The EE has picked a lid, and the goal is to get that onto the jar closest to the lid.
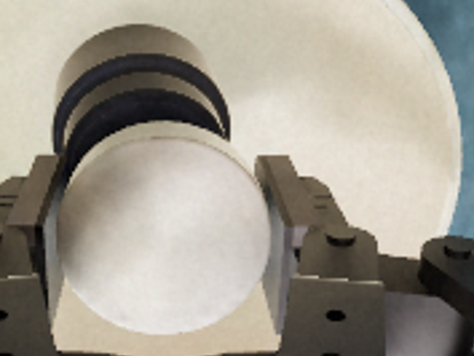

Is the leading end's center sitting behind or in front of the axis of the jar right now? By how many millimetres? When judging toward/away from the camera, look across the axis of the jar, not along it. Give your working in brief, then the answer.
Leading end at [163, 218], jar at [147, 168]
Gap along the axis ≈ 9.7 mm
Pushed straight on, it lands at [158, 191]
Its miss has a component of 24.6 px away from the viewer
Scale that way ≈ 4.0 px/mm
Offset = 24.6 / 4.0 = 6.2 mm
So: behind, 6.2 mm

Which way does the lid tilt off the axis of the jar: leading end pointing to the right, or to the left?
right

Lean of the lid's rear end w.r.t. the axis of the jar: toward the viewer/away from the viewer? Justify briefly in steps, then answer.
Leading end at [163, 218]
10 mm back along its center line: [163, 236]
If it were straight, that would be at [169, 248]
The difference has a component of 11.5 px toward the viewer
At about 4.15 px/mm, that's 11.5 / 4.15 = 2.8 mm
Its rear end leans asin(2.8 / 10) = 16° that way, so its leading end points away from the viewer
So: toward

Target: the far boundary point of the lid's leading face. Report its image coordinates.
[177, 306]

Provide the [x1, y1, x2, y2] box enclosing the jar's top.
[64, 95, 227, 233]

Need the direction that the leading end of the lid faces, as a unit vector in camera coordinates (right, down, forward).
[0.00, -0.14, 0.99]
